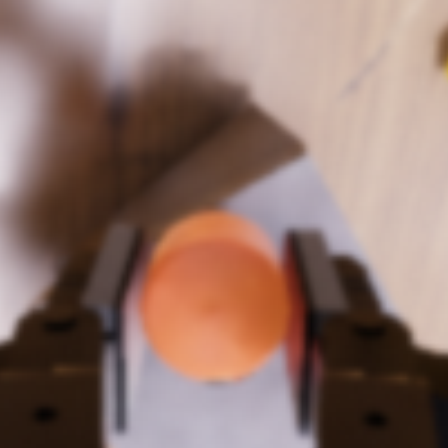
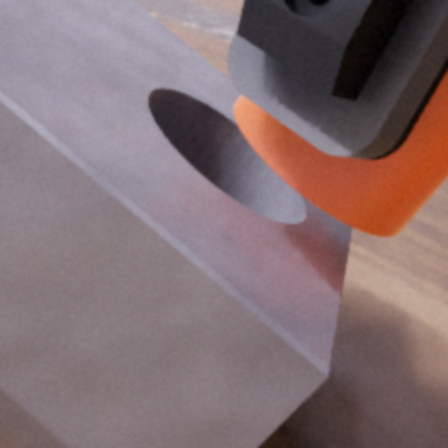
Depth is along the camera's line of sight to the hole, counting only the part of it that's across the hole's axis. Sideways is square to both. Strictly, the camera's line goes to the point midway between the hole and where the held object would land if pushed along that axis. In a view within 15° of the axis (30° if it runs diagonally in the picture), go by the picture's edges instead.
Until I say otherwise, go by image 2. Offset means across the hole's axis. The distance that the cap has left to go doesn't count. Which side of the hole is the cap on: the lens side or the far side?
the lens side
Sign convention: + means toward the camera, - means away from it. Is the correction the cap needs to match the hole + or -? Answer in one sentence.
The correction is -.
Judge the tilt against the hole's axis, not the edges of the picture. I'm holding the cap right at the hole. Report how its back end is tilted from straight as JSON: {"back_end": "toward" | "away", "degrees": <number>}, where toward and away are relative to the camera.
{"back_end": "toward", "degrees": 3}
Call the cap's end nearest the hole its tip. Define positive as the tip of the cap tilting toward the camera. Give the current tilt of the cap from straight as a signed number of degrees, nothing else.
-3
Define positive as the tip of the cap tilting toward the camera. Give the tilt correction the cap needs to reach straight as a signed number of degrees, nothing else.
3
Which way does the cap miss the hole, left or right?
right
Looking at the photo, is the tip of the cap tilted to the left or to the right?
To the right.
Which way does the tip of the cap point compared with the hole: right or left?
Right
